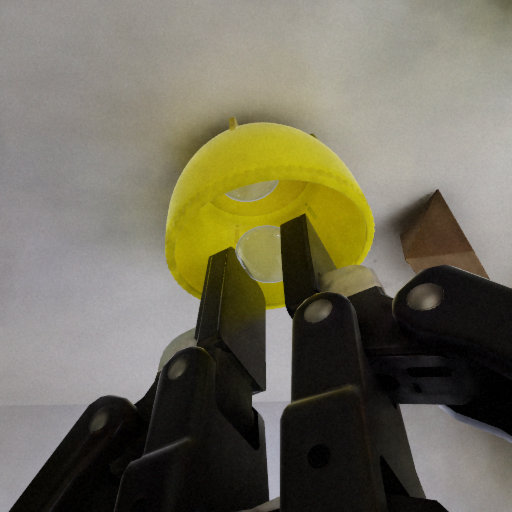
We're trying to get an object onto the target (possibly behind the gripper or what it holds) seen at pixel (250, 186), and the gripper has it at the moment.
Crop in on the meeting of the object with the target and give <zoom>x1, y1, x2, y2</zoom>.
<zoom>190, 140, 360, 310</zoom>
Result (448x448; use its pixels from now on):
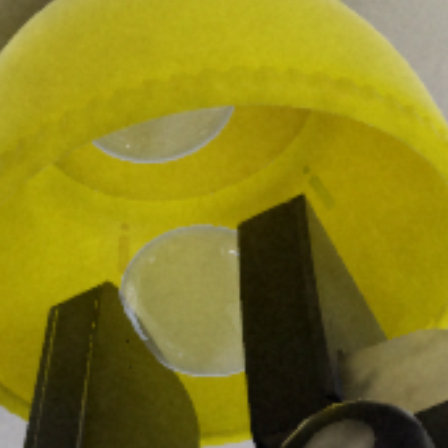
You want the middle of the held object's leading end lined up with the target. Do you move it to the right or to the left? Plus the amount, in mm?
1.5 mm left
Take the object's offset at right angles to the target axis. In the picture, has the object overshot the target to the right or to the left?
It has overshot to the right.
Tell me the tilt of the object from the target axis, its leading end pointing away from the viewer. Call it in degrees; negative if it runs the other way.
12.2
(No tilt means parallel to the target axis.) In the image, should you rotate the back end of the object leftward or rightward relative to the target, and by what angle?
Rightward, 3.1°
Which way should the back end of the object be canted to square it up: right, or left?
It should be canted right.
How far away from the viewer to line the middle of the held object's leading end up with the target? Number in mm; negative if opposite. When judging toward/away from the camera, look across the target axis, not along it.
-8.4
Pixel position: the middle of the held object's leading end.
[204, 289]
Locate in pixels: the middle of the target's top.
[159, 122]
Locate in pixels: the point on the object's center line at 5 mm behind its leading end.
[207, 317]
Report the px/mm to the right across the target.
8.6
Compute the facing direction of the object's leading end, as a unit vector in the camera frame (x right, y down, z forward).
[-0.05, -0.63, 0.78]
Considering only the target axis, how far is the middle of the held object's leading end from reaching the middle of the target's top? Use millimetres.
19.0 mm
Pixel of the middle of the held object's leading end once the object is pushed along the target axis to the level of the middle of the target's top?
[181, 171]
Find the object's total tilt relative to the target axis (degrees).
12.5
